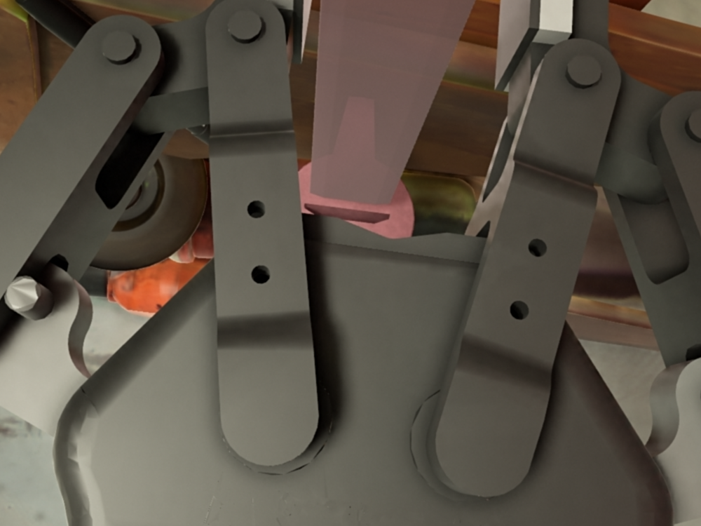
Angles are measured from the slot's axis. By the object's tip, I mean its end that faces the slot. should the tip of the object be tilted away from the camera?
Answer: no
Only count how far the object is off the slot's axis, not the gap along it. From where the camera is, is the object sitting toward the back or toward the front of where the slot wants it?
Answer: back
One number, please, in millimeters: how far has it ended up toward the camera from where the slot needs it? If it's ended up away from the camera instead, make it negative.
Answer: -3.4 mm
